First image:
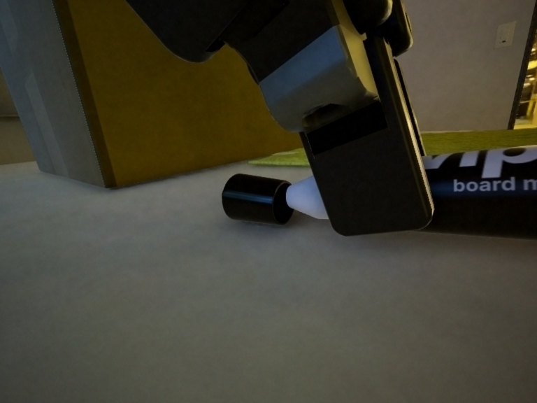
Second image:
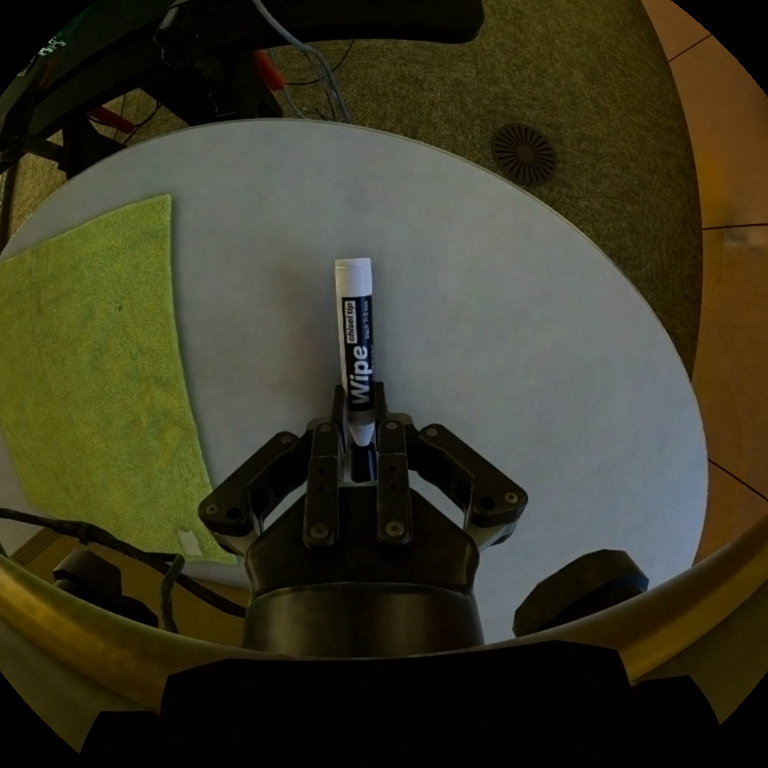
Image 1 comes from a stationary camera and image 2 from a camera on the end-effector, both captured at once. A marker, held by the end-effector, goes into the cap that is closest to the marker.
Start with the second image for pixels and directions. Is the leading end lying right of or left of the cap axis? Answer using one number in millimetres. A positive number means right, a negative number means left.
0.4
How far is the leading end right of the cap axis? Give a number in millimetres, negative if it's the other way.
0.4
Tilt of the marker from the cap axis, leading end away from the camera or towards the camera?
away
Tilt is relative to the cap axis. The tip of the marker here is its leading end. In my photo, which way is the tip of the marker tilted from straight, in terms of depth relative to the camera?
Away from the camera
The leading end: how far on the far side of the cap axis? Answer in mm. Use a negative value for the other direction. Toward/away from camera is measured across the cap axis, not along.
-3.2
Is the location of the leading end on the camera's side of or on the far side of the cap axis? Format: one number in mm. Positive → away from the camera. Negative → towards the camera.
-3.2
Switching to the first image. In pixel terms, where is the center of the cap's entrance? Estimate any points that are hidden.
[284, 203]
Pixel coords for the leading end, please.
[292, 196]
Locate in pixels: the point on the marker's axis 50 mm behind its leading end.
[493, 193]
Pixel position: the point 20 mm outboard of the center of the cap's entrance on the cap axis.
[339, 210]
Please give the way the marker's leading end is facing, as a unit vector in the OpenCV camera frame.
[-0.79, 0.00, 0.62]
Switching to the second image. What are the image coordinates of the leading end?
[362, 442]
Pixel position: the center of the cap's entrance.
[362, 446]
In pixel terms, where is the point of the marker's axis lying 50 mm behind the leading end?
[358, 366]
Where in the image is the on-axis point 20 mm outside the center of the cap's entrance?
[360, 416]
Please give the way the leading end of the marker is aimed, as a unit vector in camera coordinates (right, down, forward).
[0.03, 0.93, 0.37]
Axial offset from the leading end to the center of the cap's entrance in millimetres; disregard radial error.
3.7 mm
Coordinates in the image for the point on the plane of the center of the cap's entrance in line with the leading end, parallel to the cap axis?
[363, 448]
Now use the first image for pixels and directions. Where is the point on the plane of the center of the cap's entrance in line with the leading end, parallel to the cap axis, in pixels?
[283, 195]
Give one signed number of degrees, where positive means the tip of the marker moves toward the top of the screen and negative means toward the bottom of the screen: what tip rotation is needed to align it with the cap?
6
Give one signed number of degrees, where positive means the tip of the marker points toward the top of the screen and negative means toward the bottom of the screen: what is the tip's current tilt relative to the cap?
-6
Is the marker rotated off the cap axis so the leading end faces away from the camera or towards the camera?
away
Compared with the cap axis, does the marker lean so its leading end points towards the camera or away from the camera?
away
